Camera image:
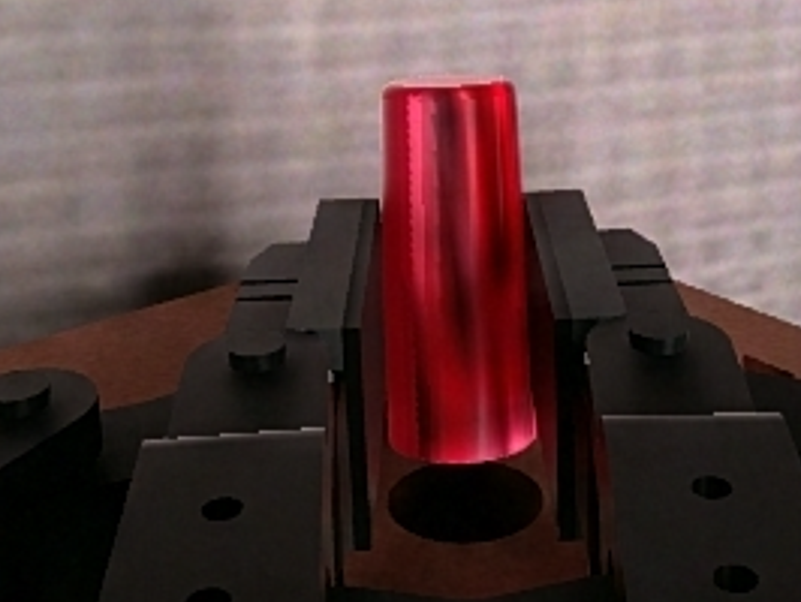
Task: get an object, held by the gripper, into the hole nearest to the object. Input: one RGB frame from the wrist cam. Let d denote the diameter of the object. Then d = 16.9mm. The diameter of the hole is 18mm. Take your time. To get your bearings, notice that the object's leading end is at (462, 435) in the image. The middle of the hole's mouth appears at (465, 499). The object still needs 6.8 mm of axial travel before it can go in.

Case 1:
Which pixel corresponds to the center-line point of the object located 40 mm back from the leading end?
(448, 91)
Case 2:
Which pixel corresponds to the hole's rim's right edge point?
(543, 497)
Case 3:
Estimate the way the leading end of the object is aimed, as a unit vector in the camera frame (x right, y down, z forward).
[0.04, 1.00, 0.08]
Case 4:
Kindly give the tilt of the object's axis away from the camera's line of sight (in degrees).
70 degrees
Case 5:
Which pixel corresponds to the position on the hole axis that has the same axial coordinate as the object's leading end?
(464, 444)
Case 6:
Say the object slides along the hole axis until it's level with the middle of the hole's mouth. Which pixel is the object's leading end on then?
(463, 489)
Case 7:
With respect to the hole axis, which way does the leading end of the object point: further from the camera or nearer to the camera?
Nearer
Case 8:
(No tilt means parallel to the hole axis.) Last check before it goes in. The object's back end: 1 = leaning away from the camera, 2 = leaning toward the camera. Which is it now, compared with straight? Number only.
1
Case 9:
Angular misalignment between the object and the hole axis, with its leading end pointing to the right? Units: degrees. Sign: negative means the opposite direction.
1
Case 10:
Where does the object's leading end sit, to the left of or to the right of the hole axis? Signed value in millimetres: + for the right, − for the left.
-0.2
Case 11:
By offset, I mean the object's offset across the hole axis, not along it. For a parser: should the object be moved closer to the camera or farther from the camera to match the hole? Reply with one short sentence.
It should be moved closer to the camera.
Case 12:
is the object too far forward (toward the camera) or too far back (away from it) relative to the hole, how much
too far back, 2.2 mm
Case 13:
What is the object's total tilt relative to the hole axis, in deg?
7 degrees
